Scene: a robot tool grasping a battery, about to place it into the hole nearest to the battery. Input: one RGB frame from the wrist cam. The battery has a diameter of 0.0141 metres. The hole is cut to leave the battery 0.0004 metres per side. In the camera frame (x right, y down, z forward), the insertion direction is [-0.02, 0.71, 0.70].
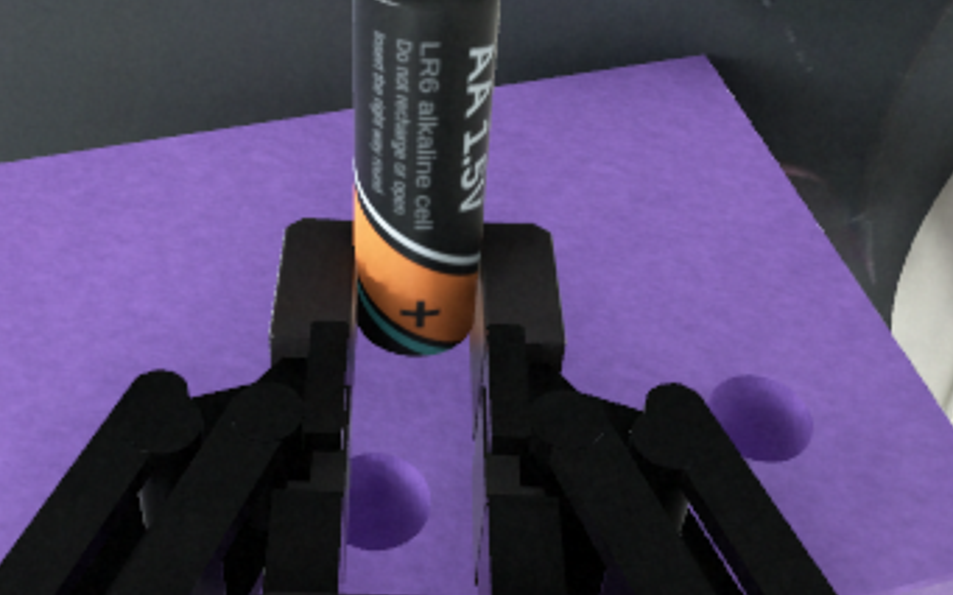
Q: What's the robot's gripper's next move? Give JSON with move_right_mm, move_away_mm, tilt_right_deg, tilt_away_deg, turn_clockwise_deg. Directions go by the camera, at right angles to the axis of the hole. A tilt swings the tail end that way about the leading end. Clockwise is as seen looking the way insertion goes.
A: {"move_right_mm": -4.0, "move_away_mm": -3.0, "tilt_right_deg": 1, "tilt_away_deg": -5, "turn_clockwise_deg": 0}

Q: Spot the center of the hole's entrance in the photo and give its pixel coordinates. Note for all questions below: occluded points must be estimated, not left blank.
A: (375, 500)

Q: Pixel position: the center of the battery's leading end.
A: (414, 323)

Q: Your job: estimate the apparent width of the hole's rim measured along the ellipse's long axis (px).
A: 112 px

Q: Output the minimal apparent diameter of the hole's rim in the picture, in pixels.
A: 97 px

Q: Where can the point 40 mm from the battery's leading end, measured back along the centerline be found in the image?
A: (425, 36)

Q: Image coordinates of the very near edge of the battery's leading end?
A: (413, 365)

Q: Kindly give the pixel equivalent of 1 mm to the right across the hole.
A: 7.5

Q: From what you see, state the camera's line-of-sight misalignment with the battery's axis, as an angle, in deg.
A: 44°

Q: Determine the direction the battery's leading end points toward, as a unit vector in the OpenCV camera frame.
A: [-0.02, 0.77, 0.64]

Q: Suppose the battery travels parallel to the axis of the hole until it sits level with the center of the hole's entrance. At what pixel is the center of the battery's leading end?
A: (406, 482)

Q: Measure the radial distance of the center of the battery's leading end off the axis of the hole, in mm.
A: 5 mm
